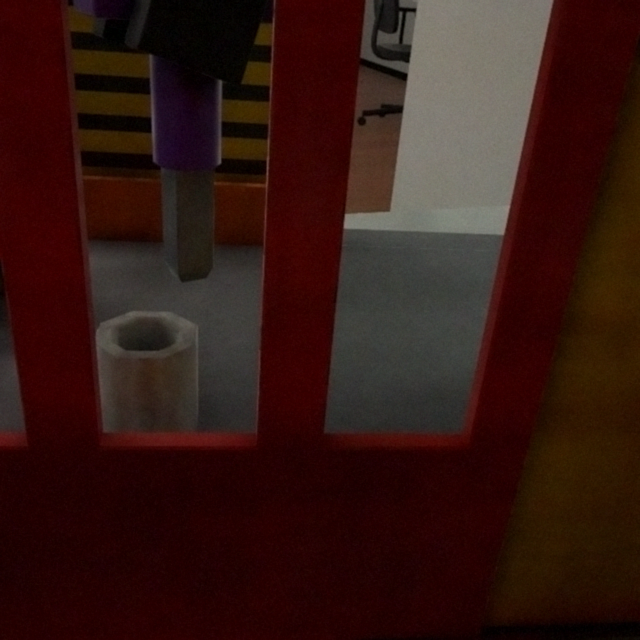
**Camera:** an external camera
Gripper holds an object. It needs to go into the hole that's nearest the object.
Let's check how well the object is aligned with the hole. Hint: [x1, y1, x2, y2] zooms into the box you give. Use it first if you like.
[20, 120, 290, 390]
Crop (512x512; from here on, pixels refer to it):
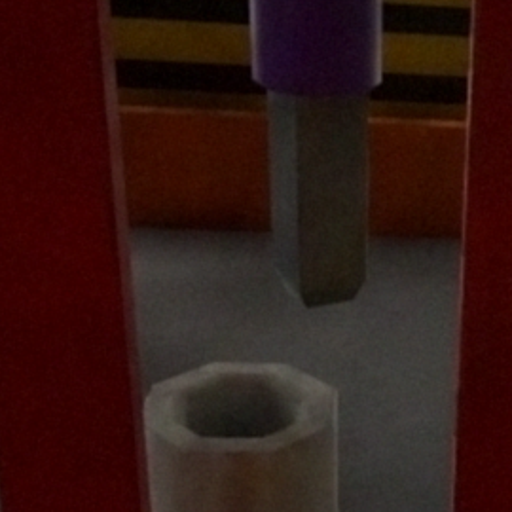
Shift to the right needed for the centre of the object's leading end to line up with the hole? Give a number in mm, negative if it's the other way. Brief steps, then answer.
Leading end at x=320, y=296, hole at x=240, y=404
Gap along the axis ≈ 15.5 mm
Pushed straight in, it lands at x=321, y=418
Its miss has a component of 81.2 px to the right
Scale that way ≈ 8.72 px/mm
Offset = 81.2 / 8.72 = 9.3 mm
So: -9.3
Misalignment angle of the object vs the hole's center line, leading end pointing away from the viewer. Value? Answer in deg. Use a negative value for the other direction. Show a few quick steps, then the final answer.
If it were straight, the object would be seen about 66° from end-on
It's seen about 66° from end-on
Its upper end leans 66 - 66 = 0°
So: 0
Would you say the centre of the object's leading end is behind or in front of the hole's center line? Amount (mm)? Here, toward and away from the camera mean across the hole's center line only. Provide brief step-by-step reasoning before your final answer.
Leading end at x=320, y=296, hole at x=240, y=404
Gap along the axis ≈ 15.5 mm
Pushed straight in, it lands at x=321, y=418
Its miss has a component of 16.8 px toward the viewer
Scale that way ≈ 4.11 px/mm
Offset = 16.8 / 4.11 = 4.1 mm
So: 4.1 mm in front
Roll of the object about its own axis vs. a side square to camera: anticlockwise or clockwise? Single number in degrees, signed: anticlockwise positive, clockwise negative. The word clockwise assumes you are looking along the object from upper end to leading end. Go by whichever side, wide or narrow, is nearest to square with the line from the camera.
23
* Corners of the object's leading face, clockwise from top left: x=279, y=290, x=336, y=280, x=361, y=302, x=304, y=313
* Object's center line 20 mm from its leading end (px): x=318, y=120
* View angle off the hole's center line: 62°
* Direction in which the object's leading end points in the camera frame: [-0.07, 0.89, 0.45]
